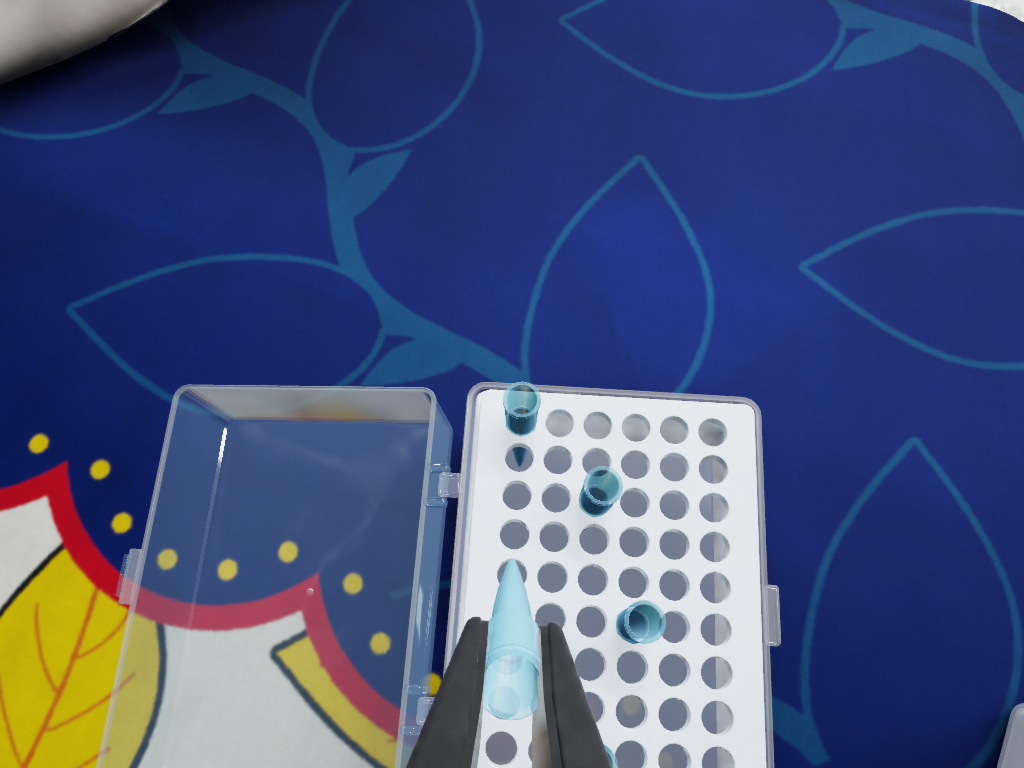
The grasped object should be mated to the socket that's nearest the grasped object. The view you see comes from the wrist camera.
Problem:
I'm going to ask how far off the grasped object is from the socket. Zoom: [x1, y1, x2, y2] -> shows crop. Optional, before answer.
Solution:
[460, 490, 580, 610]
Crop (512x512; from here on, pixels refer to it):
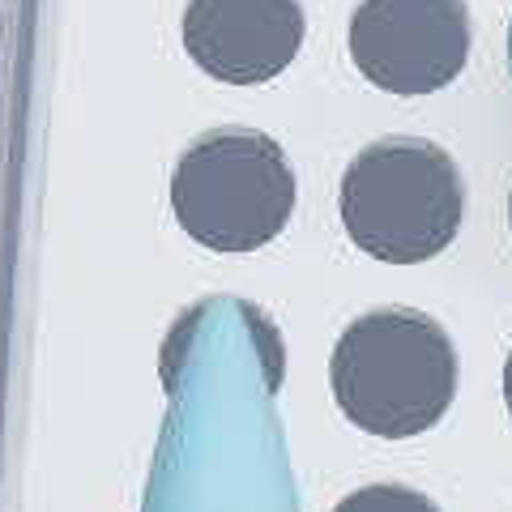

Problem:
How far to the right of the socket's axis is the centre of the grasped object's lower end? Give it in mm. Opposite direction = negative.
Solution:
0.2

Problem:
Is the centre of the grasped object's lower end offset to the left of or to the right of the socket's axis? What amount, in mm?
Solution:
right, 0.2 mm

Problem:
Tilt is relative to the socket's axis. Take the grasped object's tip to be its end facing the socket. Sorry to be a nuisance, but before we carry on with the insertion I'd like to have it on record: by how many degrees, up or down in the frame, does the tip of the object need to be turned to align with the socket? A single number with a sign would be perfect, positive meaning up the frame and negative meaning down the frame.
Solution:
-18.7°

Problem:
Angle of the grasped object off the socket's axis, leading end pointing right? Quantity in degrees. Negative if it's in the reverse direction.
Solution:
-0.3

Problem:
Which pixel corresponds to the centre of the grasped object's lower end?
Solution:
(221, 305)

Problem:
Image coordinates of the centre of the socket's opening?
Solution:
(220, 361)

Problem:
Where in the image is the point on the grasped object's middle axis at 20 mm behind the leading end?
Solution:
(220, 403)

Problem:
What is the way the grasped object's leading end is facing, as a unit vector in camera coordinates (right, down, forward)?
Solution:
[0.00, 0.00, 1.00]

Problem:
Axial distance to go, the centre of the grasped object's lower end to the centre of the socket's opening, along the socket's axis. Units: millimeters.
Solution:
Can't tell exactly when looking along the axis: about 20 to 42 mm. A side view would settle it.

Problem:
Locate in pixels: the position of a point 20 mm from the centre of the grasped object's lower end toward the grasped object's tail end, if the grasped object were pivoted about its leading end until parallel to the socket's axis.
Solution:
(218, 259)

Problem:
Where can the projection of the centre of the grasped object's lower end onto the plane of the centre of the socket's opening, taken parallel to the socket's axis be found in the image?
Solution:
(224, 360)

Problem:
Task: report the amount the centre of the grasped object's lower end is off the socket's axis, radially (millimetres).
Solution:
0.2 mm
